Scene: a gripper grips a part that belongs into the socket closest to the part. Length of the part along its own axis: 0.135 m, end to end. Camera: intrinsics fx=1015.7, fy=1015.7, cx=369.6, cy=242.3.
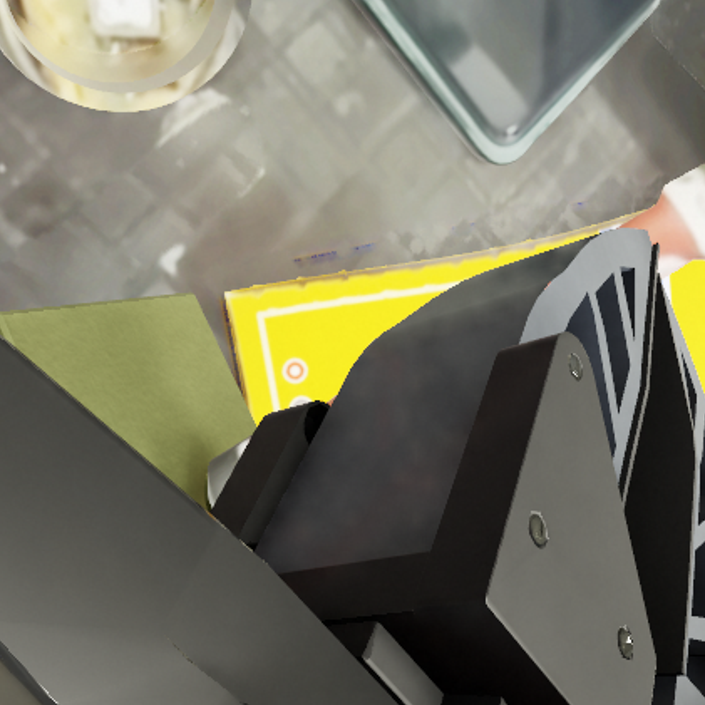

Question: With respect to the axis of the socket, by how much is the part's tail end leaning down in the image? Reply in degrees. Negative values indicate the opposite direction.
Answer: -3

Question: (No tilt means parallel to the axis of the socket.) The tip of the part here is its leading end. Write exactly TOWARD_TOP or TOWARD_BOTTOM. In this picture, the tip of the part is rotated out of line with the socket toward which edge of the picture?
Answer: TOWARD_BOTTOM

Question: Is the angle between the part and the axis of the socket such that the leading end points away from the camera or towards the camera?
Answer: towards

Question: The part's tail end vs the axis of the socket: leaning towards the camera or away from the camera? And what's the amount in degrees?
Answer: 11° away

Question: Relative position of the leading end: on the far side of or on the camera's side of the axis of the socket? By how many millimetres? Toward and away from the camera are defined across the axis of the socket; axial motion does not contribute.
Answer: 6.4 mm to the camera's side

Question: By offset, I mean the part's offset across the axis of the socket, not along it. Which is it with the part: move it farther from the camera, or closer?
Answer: Move it farther from the camera, 6.4 mm.
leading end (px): (221, 506)
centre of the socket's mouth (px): (234, 508)
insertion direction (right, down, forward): [-0.81, 0.48, 0.33]
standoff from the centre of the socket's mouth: 2.1 mm
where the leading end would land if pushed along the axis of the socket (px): (212, 511)
